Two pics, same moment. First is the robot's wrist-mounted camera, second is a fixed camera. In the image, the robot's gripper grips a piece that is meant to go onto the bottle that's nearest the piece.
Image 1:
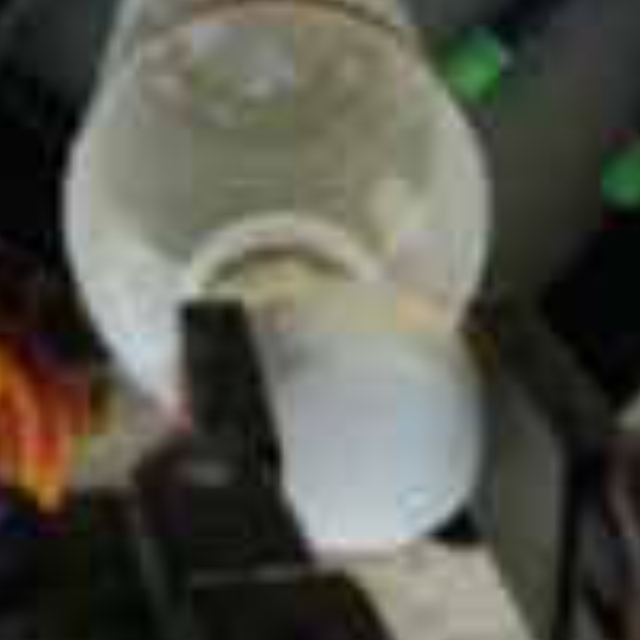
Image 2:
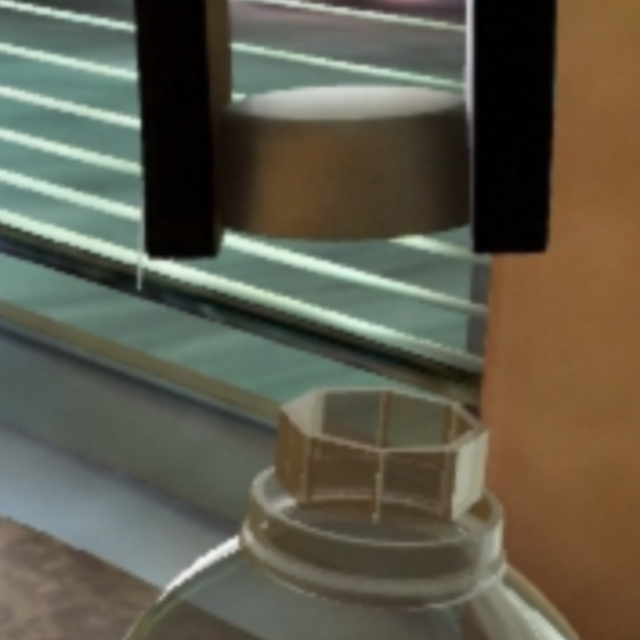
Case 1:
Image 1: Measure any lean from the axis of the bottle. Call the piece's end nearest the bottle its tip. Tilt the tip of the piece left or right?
Right

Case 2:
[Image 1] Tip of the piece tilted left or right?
Left

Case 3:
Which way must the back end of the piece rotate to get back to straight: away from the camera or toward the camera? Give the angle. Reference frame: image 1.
Toward the camera, 3°

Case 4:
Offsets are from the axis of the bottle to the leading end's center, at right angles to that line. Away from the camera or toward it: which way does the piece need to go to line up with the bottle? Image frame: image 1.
away

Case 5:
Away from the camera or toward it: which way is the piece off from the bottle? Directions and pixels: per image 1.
toward
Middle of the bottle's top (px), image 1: (285, 362)
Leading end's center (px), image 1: (347, 394)
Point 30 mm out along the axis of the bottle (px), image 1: (296, 486)
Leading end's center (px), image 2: (348, 213)
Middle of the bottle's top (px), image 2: (383, 418)
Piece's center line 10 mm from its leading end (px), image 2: (346, 111)
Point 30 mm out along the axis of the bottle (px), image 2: (408, 135)
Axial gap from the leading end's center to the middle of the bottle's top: 23.4 mm
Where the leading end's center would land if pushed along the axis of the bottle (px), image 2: (329, 437)
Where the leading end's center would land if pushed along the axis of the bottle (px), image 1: (332, 307)
